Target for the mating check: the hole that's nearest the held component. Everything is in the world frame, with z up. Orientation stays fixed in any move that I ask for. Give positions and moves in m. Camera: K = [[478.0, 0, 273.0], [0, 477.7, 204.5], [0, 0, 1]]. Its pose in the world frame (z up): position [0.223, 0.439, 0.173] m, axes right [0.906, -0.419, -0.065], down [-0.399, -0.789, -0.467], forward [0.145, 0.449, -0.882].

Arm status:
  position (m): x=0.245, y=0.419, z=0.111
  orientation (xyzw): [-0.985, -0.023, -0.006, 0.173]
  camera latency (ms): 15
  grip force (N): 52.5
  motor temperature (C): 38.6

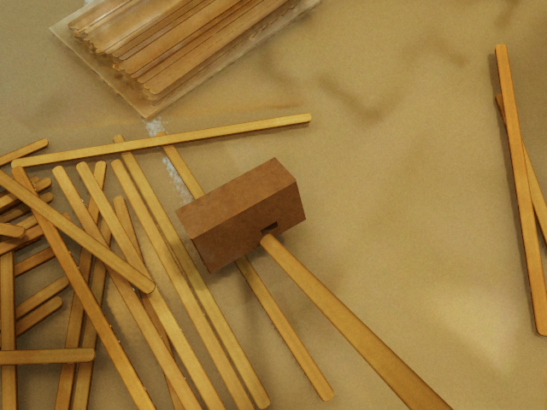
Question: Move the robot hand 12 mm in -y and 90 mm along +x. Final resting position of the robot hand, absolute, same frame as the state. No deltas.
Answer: x=0.335, y=0.407, z=0.111
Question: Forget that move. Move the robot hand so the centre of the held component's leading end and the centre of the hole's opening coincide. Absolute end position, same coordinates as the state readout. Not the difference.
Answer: x=0.248, y=0.422, z=0.110
